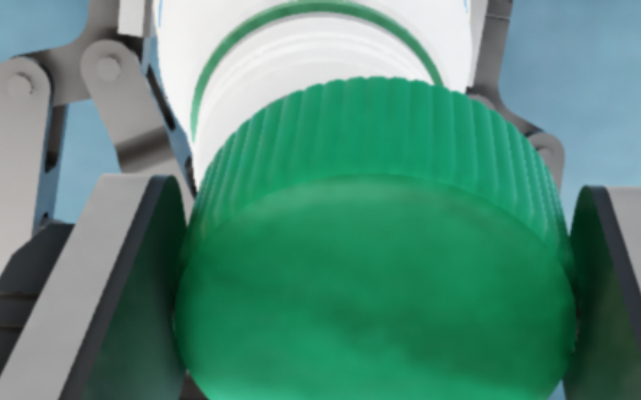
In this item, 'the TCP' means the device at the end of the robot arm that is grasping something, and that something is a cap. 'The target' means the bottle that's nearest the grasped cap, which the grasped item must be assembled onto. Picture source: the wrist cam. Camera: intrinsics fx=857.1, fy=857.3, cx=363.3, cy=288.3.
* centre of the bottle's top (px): (324, 179)
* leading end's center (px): (377, 242)
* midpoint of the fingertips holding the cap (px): (375, 281)
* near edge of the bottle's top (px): (309, 56)
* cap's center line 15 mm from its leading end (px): (374, 332)
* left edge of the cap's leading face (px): (198, 249)
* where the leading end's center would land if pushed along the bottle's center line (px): (365, 161)
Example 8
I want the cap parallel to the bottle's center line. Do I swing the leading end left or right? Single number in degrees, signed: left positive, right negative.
+6
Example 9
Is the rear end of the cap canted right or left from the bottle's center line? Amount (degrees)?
left, 6°
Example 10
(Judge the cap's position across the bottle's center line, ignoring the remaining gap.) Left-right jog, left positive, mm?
5.7 mm
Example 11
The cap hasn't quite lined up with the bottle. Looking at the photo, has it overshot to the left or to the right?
It has overshot to the right.
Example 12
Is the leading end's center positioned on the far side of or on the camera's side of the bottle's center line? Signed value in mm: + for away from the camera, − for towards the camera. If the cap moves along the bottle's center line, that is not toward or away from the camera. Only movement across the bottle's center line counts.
-2.1
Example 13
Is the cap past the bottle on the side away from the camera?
No
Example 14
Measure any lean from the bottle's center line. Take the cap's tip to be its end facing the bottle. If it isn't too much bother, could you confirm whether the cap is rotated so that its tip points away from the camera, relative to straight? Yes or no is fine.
No
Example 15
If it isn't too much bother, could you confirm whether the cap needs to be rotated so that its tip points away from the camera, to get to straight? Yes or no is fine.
Yes
